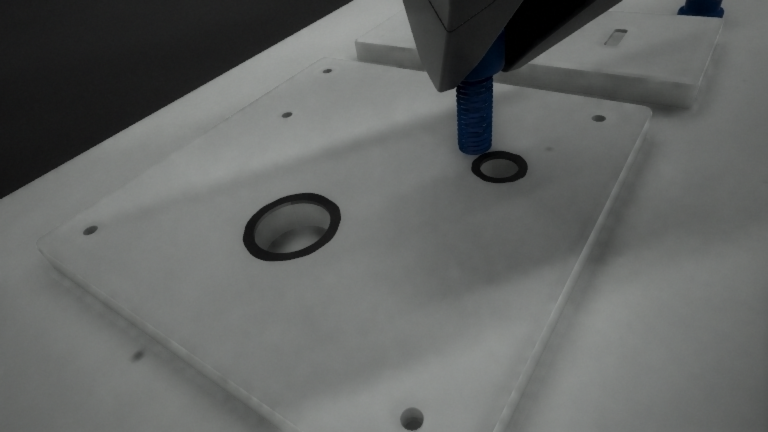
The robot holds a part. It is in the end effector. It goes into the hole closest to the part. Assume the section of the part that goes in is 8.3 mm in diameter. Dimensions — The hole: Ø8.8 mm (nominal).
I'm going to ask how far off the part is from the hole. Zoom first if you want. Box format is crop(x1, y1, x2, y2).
crop(390, 40, 560, 210)
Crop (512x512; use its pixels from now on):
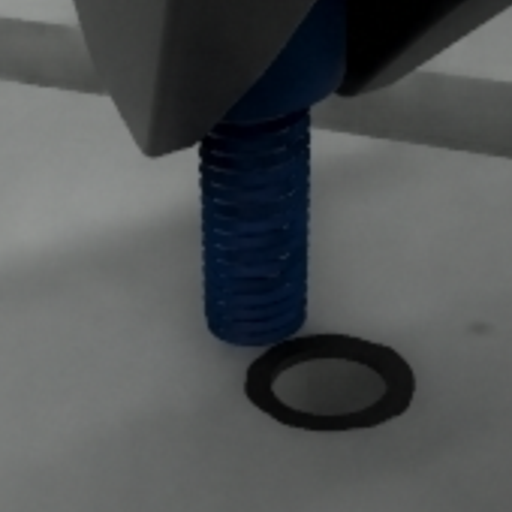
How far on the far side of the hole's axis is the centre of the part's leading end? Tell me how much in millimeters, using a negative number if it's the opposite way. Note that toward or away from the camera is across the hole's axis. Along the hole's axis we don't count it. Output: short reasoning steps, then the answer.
Lower end at (254, 318), hole at (328, 381)
Gap along the axis ≈ 0.5 mm
Pushed straight in, it lands at (255, 323)
Its miss has a component of 59.3 px away from the camera
Scale that way ≈ 7.14 px/mm
Offset = 59.3 / 7.14 = 8.3 mm
Answer: 8.3
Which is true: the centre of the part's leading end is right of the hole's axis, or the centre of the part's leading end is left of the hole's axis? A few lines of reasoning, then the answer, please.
Lower end at (254, 318), hole at (328, 381)
Gap along the axis ≈ 0.5 mm
Pushed straight in, it lands at (255, 323)
Its miss has a component of 74.2 px left
Scale that way ≈ 12.84 px/mm
Offset = 74.2 / 12.84 = 5.8 mm
Answer: left
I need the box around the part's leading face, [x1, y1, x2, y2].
[204, 291, 306, 346]
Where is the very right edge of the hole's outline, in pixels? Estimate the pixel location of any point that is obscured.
(388, 380)
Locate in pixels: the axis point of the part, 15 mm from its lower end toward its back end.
(253, 149)
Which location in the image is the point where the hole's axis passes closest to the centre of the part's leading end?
(329, 376)
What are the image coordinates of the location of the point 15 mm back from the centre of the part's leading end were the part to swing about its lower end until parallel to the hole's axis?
(252, 149)
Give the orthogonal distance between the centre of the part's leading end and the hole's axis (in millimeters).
10.1 mm
